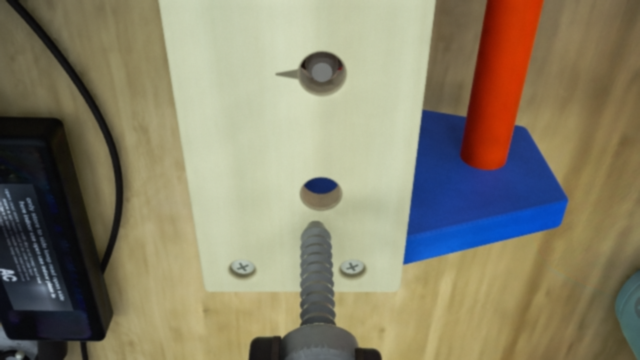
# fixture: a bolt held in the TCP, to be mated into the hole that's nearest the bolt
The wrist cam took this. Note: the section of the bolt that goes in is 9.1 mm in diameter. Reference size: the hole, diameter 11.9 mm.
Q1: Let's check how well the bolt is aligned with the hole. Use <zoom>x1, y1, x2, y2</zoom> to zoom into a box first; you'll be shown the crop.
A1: <zoom>180, 140, 380, 340</zoom>
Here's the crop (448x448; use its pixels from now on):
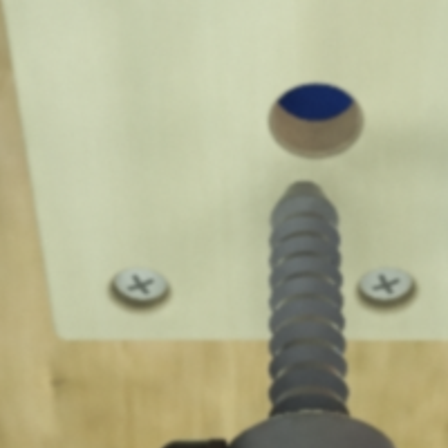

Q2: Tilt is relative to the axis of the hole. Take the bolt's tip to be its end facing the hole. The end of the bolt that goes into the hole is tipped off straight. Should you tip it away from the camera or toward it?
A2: away

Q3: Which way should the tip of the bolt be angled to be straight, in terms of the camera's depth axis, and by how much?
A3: Away from the camera, 4°

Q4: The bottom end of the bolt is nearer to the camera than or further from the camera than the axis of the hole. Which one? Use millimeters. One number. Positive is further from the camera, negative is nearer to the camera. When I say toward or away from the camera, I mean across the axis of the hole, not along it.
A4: +5

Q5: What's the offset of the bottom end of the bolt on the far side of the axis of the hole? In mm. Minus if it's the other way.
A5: +5

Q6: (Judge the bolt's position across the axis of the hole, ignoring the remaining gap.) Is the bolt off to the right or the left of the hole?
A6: It's off to the left.

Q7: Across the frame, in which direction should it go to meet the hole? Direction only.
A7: right

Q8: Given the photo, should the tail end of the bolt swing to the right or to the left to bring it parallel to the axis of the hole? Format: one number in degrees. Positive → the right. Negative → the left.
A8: -1
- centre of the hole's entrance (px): [315, 122]
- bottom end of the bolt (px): [303, 195]
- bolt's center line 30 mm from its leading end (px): [308, 378]
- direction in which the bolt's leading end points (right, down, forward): [-0.02, -0.64, 0.77]
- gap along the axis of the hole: 10 mm
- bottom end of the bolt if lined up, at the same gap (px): [316, 169]
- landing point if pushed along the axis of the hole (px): [303, 148]
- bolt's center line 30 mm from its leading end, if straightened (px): [303, 366]
